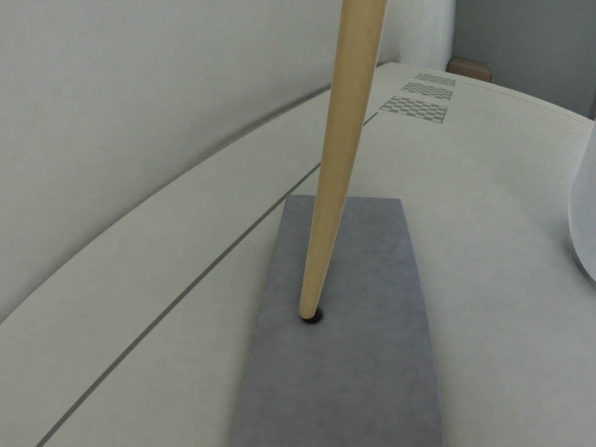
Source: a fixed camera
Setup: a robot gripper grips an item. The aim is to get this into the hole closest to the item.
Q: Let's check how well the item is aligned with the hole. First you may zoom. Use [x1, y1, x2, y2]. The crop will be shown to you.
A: [260, 250, 360, 350]
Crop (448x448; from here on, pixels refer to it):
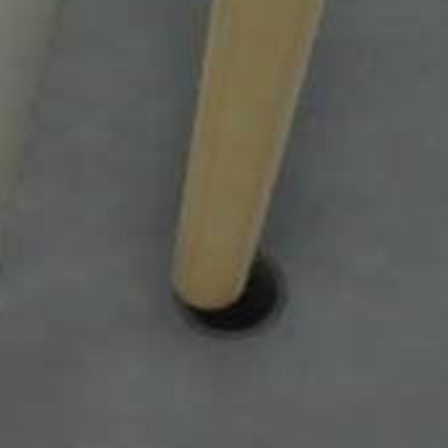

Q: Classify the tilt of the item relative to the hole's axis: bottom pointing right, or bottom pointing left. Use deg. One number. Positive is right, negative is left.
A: -6.2

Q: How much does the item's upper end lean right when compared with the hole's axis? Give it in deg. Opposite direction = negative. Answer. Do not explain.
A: 6.2

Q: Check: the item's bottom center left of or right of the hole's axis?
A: Left

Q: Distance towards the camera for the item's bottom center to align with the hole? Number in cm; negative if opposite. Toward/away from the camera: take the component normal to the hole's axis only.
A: -0.04

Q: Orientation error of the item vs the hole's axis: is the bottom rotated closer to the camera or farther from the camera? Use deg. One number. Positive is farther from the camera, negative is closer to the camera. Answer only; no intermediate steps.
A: 8.4

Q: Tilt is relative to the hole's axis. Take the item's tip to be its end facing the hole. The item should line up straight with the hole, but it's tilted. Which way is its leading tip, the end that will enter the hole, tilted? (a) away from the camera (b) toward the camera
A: a

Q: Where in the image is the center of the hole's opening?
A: (231, 291)

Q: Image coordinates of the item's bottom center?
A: (208, 279)

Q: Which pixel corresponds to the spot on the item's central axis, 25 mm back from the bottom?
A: (251, 80)

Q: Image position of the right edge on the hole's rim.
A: (278, 289)

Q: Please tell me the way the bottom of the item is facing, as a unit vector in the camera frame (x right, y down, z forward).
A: [-0.07, 0.66, 0.74]

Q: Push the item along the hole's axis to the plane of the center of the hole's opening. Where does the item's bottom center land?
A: (208, 296)

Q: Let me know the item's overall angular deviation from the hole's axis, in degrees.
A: 10.4°
